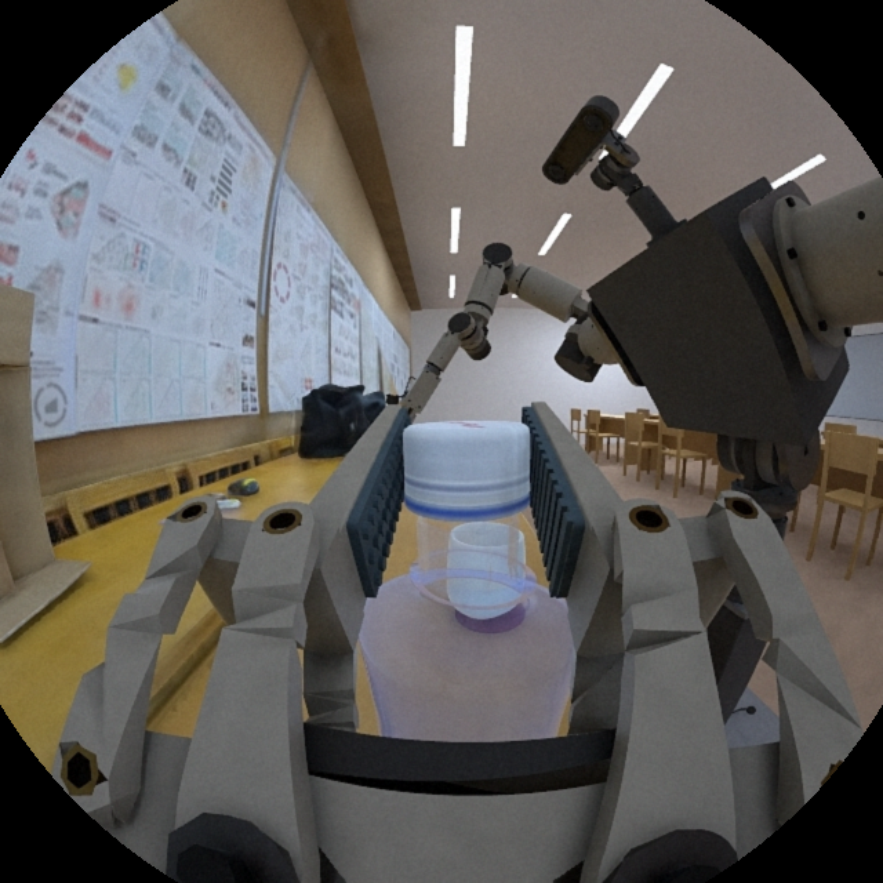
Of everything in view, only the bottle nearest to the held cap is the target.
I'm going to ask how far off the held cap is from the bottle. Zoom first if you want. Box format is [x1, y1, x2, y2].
[360, 390, 550, 580]
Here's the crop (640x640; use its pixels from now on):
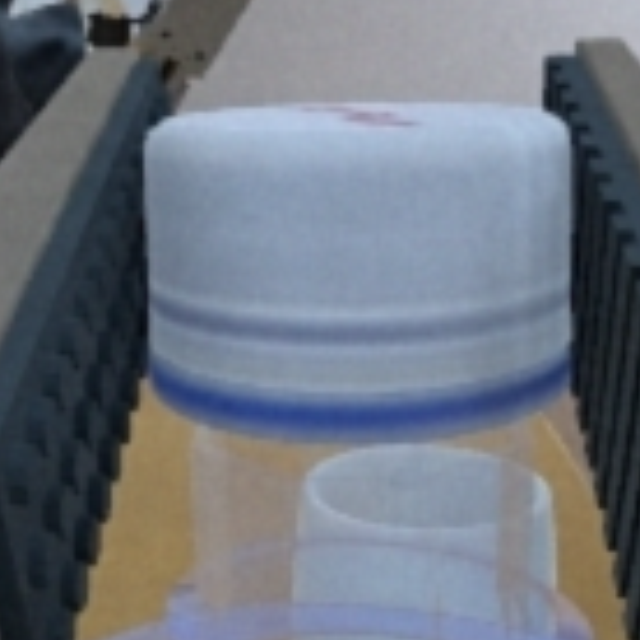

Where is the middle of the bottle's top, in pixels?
(360, 423)

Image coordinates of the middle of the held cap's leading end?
(361, 375)

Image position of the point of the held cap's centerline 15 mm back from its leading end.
(358, 189)

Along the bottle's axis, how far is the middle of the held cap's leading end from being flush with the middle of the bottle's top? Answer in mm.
3.5 mm

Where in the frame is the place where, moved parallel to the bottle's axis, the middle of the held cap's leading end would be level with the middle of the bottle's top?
(361, 417)

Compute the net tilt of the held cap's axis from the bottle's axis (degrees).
0
